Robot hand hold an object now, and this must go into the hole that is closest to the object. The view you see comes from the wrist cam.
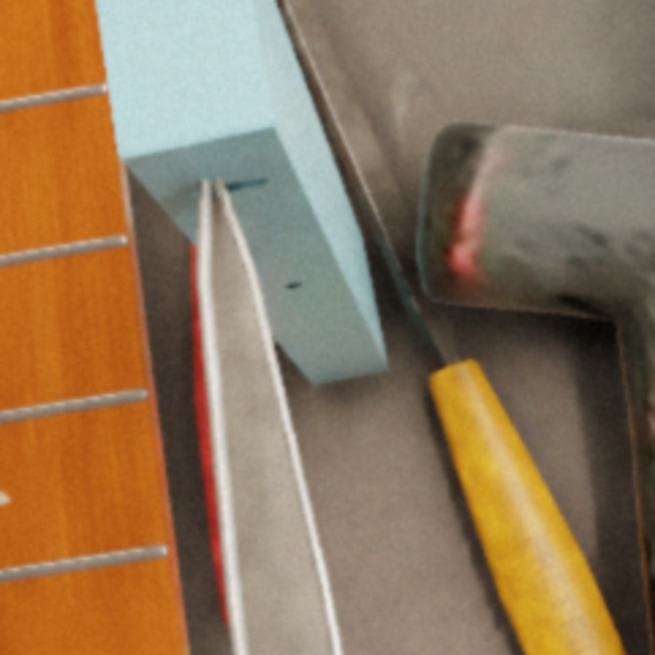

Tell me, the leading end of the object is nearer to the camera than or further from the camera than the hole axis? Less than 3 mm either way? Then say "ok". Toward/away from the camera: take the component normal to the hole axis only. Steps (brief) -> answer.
Leading end at (210, 180), hole at (230, 187)
Gap along the axis ≈ 0.5 mm
Pushed straight in, it lands at (209, 176)
Its miss has a component of 14.4 px nearer to the camera
Scale that way ≈ 2.82 px/mm
Offset = 14.4 / 2.82 = 5.1 mm
Answer: Nearer
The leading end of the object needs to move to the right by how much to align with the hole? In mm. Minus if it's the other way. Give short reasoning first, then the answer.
Leading end at (210, 180), hole at (230, 187)
Gap along the axis ≈ 0.5 mm
Pushed straight in, it lands at (209, 176)
Its miss has a component of 18.3 px to the left
Scale that way ≈ 9.25 px/mm
Offset = 18.3 / 9.25 = 2.0 mm
Answer: 2.0
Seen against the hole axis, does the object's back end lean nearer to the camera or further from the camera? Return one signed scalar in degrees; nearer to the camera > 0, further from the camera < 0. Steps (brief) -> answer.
If it were straight, the object would be seen about 72° from end-on
It's seen about 66° from end-on
Its back end leans 72 - 66 = 6° nearer to the camera, so its leading end points further from the camera
Answer: 6
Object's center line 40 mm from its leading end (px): (272, 563)
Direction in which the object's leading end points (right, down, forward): [-0.16, -0.89, 0.43]
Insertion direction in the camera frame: [-0.17, -0.93, 0.33]
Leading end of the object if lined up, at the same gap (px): (230, 191)
